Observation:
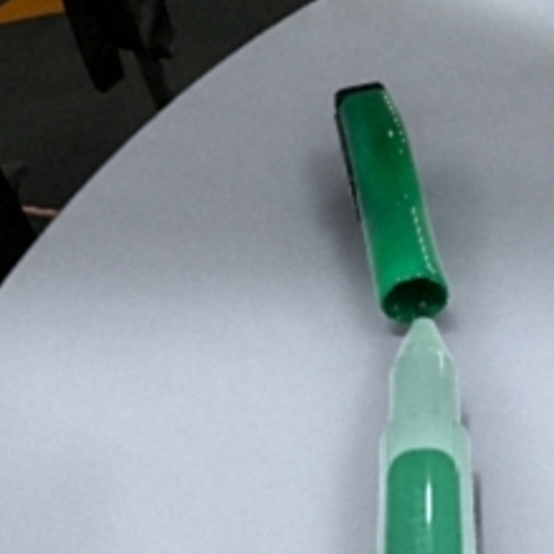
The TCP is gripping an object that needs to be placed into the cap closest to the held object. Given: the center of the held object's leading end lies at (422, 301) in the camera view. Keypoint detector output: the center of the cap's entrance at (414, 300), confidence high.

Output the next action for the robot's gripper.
Swing the object's rear end 9° right and 8° to the far side, pivoting on its leading end. Shift the object 3 mm to the far side. Then slide it straight in.
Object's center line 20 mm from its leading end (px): (424, 409)
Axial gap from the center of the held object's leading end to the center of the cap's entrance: 3 mm
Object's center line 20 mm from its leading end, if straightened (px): (453, 417)
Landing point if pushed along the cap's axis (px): (418, 286)
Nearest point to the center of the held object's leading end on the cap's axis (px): (419, 316)
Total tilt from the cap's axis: 12°
